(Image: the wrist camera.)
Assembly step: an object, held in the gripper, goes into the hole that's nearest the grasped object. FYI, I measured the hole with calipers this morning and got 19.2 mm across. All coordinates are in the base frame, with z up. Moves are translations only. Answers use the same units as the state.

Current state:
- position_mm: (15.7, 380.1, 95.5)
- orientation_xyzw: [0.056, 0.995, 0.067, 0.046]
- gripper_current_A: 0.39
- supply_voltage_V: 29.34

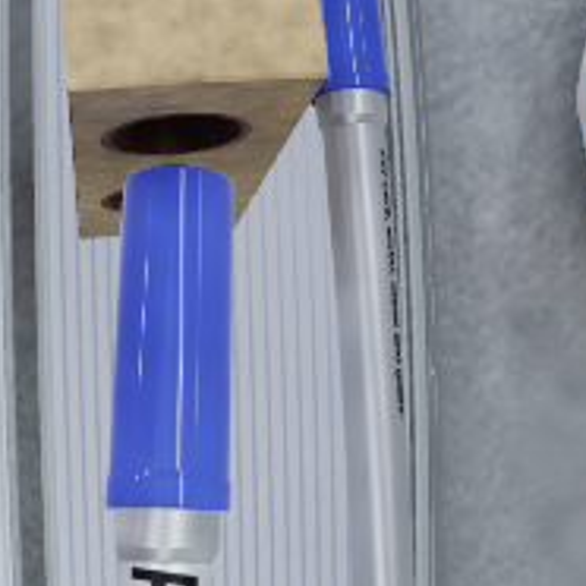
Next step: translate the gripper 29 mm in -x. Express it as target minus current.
(-29.0, 0.0, 0.0)
